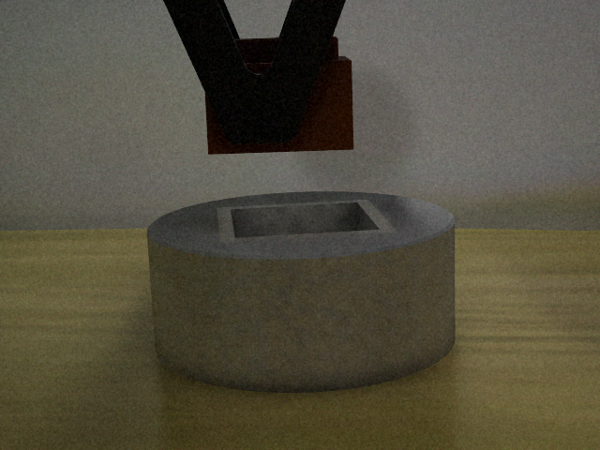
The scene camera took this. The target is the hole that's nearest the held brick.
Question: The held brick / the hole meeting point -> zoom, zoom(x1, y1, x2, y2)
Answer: zoom(150, 0, 430, 280)
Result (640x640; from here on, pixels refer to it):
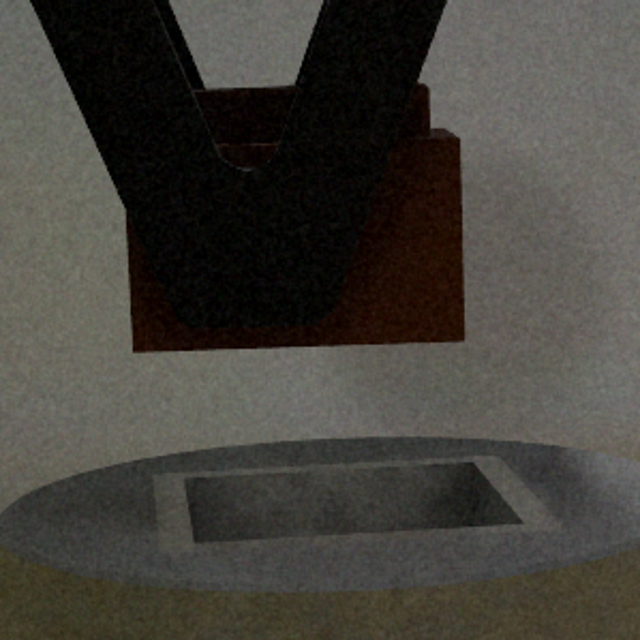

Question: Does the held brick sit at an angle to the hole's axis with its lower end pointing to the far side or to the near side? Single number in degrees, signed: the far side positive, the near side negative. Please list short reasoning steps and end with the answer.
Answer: If it were straight, the held brick would be seen about 82° from end-on
It's seen about 83° from end-on
Its back end leans 83 - 82 = 1° to the far side, so its lower end points to the near side
Final answer: -1

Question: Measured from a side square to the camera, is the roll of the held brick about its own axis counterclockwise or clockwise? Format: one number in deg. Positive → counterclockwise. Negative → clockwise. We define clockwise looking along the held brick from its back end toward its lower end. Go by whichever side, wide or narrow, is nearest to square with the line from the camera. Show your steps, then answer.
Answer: Across its lower end, its midline runs from (146, 332) to (457, 322)
Square to the camera, that would run from (146, 333) to (456, 322)
So it's rolled about 1° clockwise
Final answer: -1

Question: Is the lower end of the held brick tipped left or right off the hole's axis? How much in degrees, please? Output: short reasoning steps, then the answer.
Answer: Lower end at (301, 327)
20 mm back along its center line: (294, 129)
If it were straight, that would be at (293, 129)
The difference has a component of 0.7 px right
At about 9.95 px/mm, that's 0.7 / 9.95 = 0.1 mm
Its back end leans asin(0.1 / 20) = 0° that way
Final answer: 0 deg

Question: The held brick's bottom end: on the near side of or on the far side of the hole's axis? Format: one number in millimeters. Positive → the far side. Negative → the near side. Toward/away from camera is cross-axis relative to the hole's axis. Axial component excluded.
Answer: -2.5

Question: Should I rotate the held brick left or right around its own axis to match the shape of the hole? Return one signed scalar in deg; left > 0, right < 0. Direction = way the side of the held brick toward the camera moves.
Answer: -6
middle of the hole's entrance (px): (343, 499)
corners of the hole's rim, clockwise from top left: (183, 478), (473, 462), (524, 523), (194, 543)
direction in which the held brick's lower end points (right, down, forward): [0.03, 0.98, 0.20]
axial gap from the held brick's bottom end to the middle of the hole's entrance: 18.7 mm
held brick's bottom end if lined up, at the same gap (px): (337, 323)
